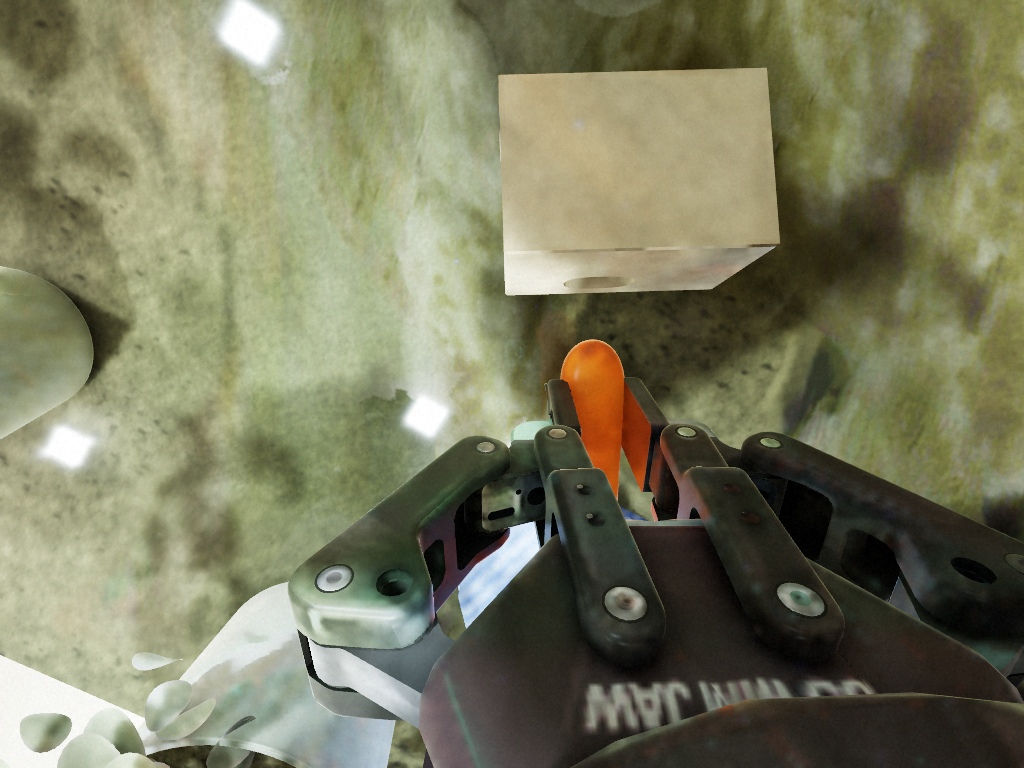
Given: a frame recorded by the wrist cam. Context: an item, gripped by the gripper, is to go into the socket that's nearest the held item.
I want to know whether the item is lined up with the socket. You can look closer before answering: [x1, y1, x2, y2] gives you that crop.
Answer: [460, 250, 700, 490]
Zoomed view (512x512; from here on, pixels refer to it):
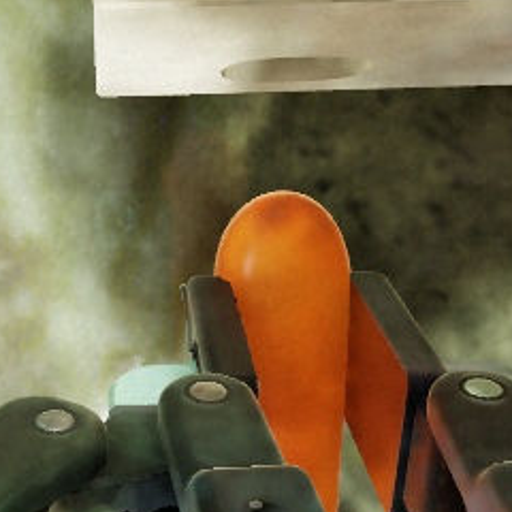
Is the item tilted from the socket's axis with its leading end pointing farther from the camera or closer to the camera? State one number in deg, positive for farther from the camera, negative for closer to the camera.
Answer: -5
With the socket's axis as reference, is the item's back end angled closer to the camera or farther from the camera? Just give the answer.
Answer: Farther
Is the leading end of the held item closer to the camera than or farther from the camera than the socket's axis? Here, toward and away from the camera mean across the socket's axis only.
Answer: Farther
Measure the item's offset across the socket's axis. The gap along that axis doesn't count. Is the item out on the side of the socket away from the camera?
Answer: Yes
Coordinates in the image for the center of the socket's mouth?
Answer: (296, 69)
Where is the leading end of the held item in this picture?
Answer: (280, 191)
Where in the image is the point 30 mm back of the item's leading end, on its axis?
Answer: (287, 379)
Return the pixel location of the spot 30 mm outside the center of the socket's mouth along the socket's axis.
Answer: (305, 272)
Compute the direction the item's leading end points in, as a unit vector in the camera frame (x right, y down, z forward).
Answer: [-0.04, -1.00, -0.01]
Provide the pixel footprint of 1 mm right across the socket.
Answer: 6.9
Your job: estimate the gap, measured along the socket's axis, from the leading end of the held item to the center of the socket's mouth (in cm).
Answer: 1.6 cm
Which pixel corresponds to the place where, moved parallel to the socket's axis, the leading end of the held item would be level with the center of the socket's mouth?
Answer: (276, 92)
